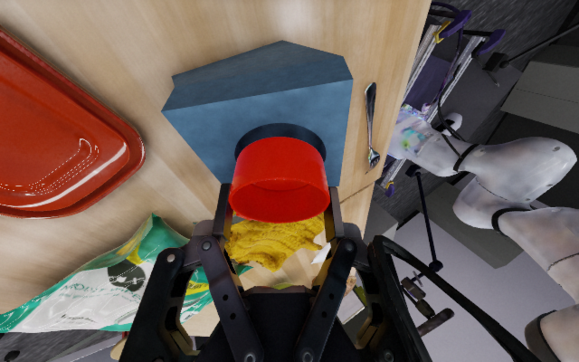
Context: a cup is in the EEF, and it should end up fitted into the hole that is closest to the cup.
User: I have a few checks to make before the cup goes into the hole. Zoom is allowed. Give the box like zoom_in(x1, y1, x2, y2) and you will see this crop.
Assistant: zoom_in(200, 90, 390, 280)
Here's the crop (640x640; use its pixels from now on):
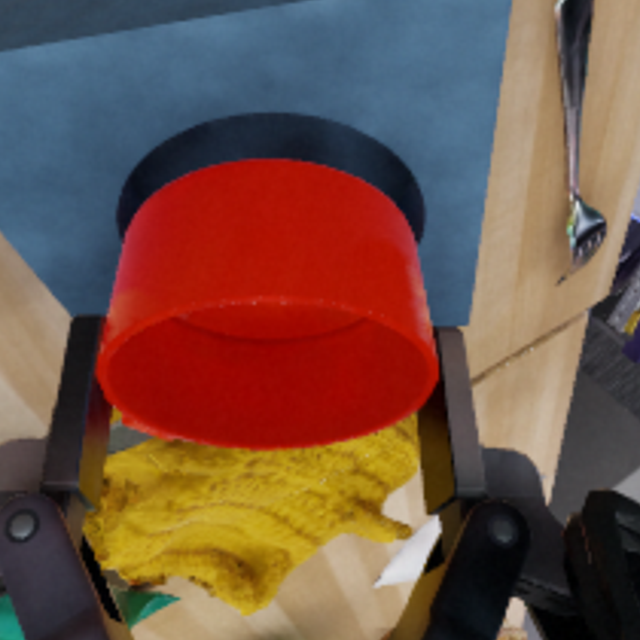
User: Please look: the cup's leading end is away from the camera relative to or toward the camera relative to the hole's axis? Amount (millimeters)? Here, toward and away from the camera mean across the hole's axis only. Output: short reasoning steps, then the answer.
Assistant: Leading end at (271, 260), hole at (273, 236)
Gap along the axis ≈ 4.4 mm
Pushed straight in, it lands at (271, 246)
Its miss has a component of 10.5 px away from the camera
Scale that way ≈ 2.6 px/mm
Offset = 10.5 / 2.6 = 4.0 mm
So: away, 4.0 mm
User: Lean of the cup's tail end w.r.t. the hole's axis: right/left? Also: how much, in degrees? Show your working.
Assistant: Leading end at (271, 260)
30 mm back along its center line: (271, 367)
If it were straight, that would be at (273, 366)
The difference has a component of 2.1 px left
At about 4.5 px/mm, that's 2.1 / 4.5 = 0.5 mm
Its tail end leans asin(0.5 / 30) = 1° that way, so its leading end points right
So: left, 1°
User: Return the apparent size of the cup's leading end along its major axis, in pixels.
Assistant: 287 px
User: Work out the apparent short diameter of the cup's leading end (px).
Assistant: 179 px
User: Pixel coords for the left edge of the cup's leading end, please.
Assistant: (128, 260)
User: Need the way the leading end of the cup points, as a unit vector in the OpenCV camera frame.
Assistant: [-0.02, -0.84, 0.55]
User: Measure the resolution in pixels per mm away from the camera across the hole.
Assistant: 2.7
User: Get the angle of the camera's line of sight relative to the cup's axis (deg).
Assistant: 53°
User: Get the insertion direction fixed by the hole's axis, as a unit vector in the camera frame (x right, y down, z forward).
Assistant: [-0.04, -0.83, 0.56]
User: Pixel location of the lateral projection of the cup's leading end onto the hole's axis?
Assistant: (273, 250)
